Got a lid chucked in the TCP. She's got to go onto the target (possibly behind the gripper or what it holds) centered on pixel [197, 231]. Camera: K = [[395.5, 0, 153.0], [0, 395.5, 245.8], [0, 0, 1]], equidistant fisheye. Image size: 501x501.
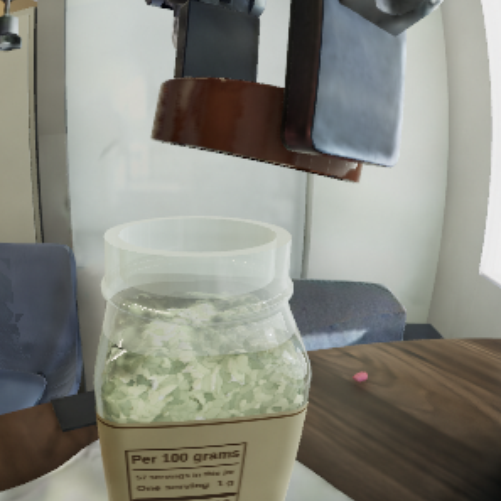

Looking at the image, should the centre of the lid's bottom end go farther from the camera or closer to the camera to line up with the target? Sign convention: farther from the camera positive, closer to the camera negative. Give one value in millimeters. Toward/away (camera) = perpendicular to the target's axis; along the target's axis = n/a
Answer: -7
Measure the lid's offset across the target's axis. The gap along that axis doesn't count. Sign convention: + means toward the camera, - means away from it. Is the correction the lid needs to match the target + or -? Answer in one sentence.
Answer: The correction is +.
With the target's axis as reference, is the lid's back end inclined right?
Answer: yes
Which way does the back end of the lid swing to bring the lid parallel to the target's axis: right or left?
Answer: left
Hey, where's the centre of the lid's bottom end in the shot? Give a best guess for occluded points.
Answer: (255, 160)
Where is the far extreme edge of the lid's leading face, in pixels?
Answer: (249, 159)
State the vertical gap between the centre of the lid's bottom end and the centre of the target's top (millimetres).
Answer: 14 mm
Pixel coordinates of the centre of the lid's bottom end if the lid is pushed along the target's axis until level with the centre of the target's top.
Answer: (253, 226)
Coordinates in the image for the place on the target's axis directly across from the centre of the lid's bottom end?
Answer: (197, 160)
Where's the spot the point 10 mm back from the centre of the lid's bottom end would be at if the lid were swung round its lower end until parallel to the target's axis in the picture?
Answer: (255, 113)
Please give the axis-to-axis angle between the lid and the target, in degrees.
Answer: 11 deg
